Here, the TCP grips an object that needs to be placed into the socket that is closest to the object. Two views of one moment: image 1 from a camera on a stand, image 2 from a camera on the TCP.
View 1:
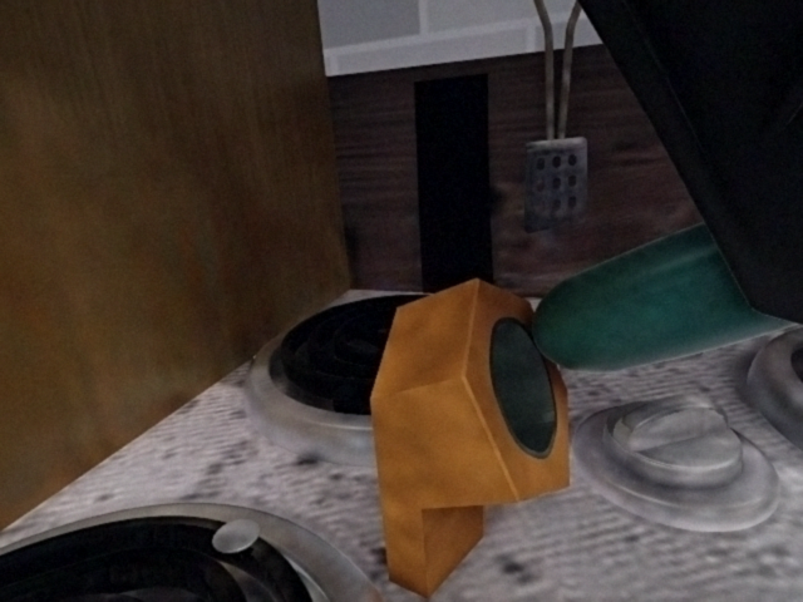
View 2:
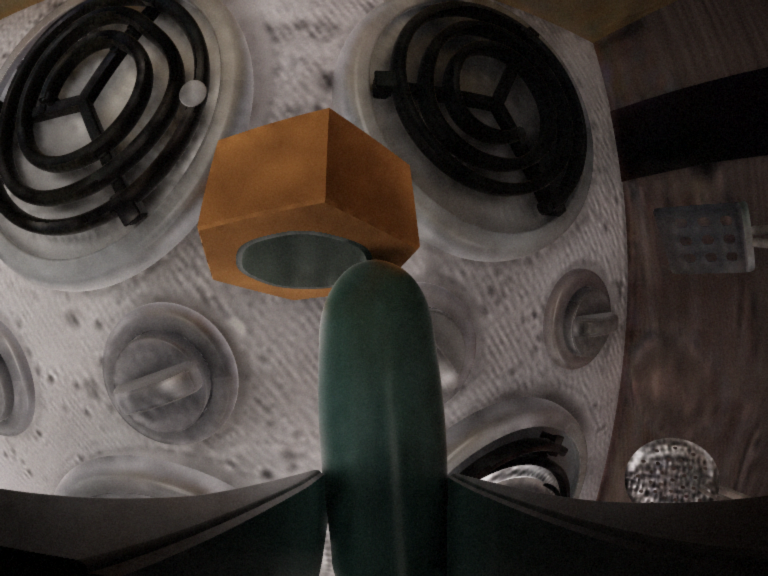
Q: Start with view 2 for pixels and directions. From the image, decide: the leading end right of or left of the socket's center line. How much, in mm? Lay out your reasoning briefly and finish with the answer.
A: Leading end at (372, 264), socket at (304, 265)
Gap along the axis ≈ 0.7 mm
Pushed straight in, it lands at (372, 261)
Its miss has a component of 68.7 px right
Scale that way ≈ 4.52 px/mm
Offset = 68.7 / 4.52 = 15.2 mm
Answer: 15.2 mm right
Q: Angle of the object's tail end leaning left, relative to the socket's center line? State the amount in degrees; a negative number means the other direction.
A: 0
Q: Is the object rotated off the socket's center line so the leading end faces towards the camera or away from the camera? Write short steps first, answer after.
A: If it were straight, the object would be seen about 66° from end-on
It's seen about 62° from end-on
Its tail end leans 66 - 62 = 4° towards the camera, so its leading end points away from the camera
Answer: away
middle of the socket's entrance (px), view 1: (525, 384)
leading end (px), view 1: (536, 339)
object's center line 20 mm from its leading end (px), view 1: (620, 312)
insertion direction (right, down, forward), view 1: [-0.77, 0.29, 0.56]
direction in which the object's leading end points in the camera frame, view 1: [-0.74, 0.35, 0.58]
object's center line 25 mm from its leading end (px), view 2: (379, 378)
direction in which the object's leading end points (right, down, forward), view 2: [-0.06, -0.91, 0.40]
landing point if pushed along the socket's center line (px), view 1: (534, 340)
